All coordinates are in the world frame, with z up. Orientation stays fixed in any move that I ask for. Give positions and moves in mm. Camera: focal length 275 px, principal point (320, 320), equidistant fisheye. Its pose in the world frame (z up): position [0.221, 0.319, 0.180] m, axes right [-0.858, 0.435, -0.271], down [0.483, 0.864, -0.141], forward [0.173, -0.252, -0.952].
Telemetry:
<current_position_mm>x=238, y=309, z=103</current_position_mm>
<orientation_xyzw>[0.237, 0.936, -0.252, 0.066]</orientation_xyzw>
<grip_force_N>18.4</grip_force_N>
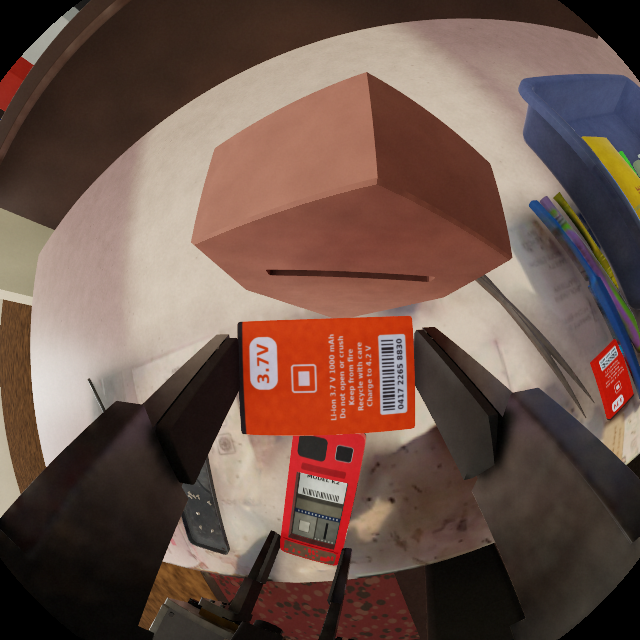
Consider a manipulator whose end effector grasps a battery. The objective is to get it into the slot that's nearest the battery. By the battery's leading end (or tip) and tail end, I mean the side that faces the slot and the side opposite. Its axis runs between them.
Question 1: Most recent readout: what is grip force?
18.4 N
